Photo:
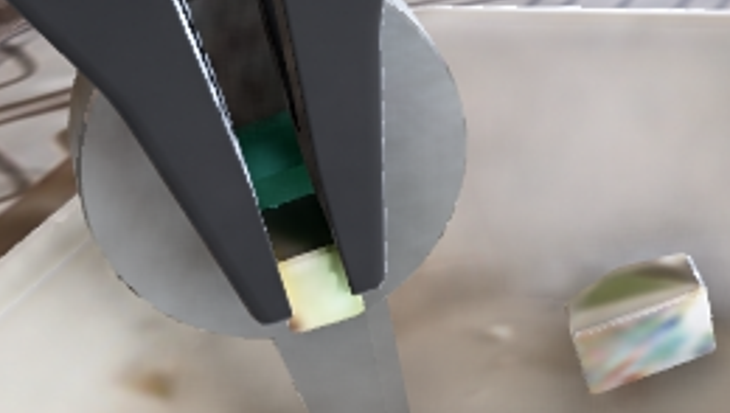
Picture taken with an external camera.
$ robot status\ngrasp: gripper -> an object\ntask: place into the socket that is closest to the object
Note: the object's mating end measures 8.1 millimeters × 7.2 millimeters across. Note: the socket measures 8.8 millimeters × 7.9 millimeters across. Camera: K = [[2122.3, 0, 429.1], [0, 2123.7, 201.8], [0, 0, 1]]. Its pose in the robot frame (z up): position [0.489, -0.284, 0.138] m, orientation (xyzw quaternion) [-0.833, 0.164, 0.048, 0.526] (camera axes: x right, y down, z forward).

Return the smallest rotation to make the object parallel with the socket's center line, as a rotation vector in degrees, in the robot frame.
[-1, 0, 1]
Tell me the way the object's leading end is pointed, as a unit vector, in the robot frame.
[0.02, 1.00, 0.02]
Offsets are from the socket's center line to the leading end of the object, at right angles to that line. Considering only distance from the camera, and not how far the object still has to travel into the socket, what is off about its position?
It is too far from the camera
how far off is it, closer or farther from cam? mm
farther, 4 mm
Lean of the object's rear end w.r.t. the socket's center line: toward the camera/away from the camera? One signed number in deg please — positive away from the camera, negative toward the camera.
1
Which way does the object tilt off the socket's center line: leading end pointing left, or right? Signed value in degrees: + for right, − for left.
1
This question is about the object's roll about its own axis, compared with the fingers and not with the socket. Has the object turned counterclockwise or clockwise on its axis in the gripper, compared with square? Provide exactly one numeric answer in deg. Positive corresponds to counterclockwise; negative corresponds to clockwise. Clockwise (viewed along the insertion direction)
1
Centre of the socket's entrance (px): (276, 164)
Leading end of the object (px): (298, 233)
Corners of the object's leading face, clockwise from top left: (256, 209), (317, 188), (339, 257), (279, 278)
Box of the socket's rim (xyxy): [226, 113, 325, 214]
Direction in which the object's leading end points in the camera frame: [-0.21, -0.41, 0.89]
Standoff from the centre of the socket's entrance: 9 mm
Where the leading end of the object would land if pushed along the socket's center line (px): (284, 199)
